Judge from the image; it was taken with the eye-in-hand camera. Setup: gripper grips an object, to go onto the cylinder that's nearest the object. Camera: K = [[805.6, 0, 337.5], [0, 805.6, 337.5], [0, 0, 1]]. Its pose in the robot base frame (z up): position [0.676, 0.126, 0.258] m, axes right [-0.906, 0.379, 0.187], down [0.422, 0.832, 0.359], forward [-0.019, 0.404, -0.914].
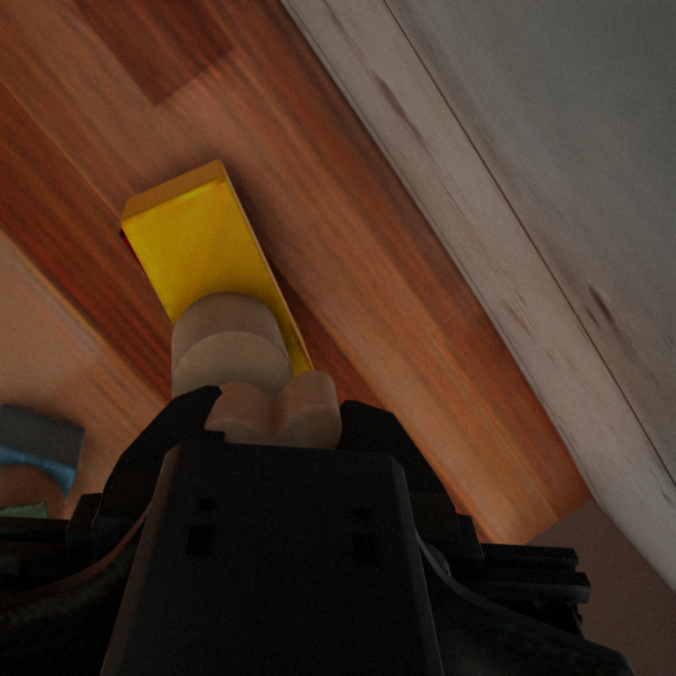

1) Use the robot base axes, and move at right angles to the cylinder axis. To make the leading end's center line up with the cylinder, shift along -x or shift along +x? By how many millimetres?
+x, 7 mm
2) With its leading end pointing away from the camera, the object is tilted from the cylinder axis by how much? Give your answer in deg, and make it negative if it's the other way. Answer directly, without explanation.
10
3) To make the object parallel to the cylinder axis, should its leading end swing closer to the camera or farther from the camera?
closer
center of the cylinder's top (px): [234, 388]
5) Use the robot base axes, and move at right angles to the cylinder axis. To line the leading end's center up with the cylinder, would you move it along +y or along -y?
-y
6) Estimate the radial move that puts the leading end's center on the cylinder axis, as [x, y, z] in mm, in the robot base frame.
[6.7, -7.0, 0.0]
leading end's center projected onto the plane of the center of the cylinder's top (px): [273, 400]
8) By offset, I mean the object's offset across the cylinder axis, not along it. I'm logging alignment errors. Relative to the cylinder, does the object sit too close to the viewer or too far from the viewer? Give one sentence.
It sits too far from the viewer.
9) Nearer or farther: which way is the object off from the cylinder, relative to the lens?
Farther
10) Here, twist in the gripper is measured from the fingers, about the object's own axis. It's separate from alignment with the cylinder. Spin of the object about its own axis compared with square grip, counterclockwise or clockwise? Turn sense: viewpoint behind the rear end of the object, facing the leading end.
counterclockwise
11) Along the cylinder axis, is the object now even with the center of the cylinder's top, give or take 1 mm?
no
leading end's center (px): [282, 433]
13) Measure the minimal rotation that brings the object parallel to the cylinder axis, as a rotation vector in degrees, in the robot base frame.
[-12, -3, 0]
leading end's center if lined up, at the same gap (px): [239, 421]
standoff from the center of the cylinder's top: 17 mm
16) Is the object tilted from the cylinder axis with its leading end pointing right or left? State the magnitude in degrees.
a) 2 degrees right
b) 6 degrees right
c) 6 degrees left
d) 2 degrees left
b
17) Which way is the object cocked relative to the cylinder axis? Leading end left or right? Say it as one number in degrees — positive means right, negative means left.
6
